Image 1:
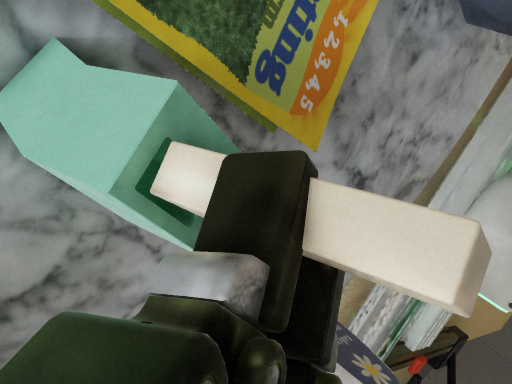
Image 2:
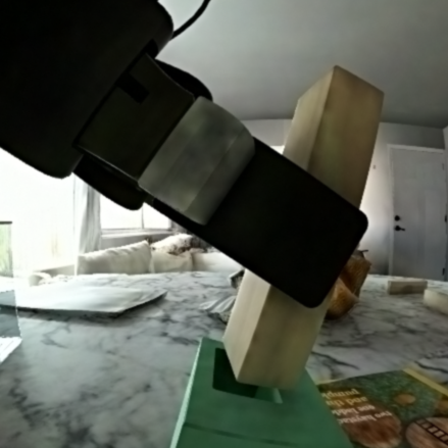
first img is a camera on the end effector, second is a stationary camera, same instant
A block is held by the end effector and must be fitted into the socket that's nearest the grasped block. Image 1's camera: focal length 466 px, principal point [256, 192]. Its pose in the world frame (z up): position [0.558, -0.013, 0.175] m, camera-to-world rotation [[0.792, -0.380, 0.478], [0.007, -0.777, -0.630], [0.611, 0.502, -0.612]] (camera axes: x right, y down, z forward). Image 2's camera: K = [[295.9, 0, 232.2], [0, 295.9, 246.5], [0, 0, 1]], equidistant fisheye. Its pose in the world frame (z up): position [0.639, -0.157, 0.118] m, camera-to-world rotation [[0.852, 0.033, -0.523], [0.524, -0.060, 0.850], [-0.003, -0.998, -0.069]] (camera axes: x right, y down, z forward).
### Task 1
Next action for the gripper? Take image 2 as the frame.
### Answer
Roll the block 8.8 deg clockwise, as seen from its tail end. Shift the block 1.7 mm to the left and 0.8 mm nearer to the camera. Then slide it straight in.

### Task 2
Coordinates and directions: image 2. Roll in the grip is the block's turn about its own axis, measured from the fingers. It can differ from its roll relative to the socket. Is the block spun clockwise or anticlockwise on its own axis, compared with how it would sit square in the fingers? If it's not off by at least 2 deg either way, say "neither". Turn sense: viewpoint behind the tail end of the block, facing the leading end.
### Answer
Anticlockwise
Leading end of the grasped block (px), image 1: [188, 181]
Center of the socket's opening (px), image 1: [179, 185]
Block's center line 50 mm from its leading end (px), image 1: [346, 233]
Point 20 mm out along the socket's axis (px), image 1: [230, 203]
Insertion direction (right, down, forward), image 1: [-0.76, -0.25, 0.59]
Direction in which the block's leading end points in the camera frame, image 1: [-0.78, -0.24, 0.58]
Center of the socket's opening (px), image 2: [244, 372]
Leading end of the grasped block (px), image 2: [254, 364]
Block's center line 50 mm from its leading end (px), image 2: [315, 181]
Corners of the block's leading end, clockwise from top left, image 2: [221, 340], [267, 350], [295, 392], [235, 383]
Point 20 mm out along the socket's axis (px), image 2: [267, 302]
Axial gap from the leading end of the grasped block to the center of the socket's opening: 2.8 mm
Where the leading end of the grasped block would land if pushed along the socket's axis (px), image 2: [251, 373]
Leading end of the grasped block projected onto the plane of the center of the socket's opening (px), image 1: [181, 178]

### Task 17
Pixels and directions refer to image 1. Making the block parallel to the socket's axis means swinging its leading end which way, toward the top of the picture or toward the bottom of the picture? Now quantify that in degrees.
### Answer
Up, 1.1 deg

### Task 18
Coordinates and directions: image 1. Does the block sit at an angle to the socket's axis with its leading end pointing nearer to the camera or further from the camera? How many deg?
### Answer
Nearer, 1.2 deg
